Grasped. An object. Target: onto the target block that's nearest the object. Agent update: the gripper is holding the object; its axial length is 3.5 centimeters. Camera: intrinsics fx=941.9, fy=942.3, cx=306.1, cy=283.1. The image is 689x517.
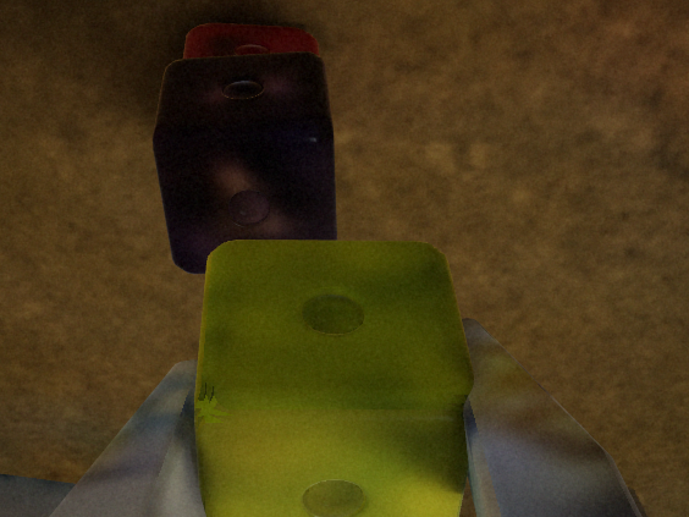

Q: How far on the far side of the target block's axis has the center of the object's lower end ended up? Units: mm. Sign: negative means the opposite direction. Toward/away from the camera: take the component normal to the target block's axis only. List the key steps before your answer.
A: Leading end at (323, 321), target block at (249, 208)
Gap along the axis ≈ 45.7 mm
Pushed straight on, it lands at (310, 167)
Its miss has a component of 39.5 px to the near side
Scale that way ≈ 4.2 px/mm
Offset = 39.5 / 4.2 = 9.4 mm
=> -9.4
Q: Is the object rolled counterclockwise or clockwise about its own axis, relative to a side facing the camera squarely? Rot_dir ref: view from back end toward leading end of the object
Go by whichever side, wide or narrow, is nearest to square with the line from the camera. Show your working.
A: Across its leading end, its midline runs from (214, 320) to (430, 321)
Square to the camera, that would run from (215, 327) to (431, 314)
So it's rolled about 5° clockwise
=> Clockwise
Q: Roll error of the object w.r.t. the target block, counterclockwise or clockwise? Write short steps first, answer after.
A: Across its leading end, its midline runs from (214, 320) to (430, 321)
Matched to the target block, that would run from (215, 327) to (431, 315)
So it's rolled about 4° clockwise
=> Clockwise
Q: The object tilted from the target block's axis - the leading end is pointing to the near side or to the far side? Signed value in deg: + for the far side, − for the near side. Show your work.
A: Leading end at (323, 321)
30 mm back along its center line: (331, 469)
If it were straight, that would be at (334, 468)
The difference has a component of 0.9 px to the far side
At about 4.83 px/mm, that's 0.9 / 4.83 = 0.2 mm
Its back end leans asin(0.2 / 30) = 0° that way
=> 0
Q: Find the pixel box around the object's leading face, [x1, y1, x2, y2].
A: [210, 233, 443, 396]
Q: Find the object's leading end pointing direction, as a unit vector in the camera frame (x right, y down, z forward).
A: [-0.03, -0.64, 0.77]
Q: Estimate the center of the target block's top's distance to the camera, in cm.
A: 19.2 cm
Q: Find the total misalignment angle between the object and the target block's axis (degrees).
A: 1
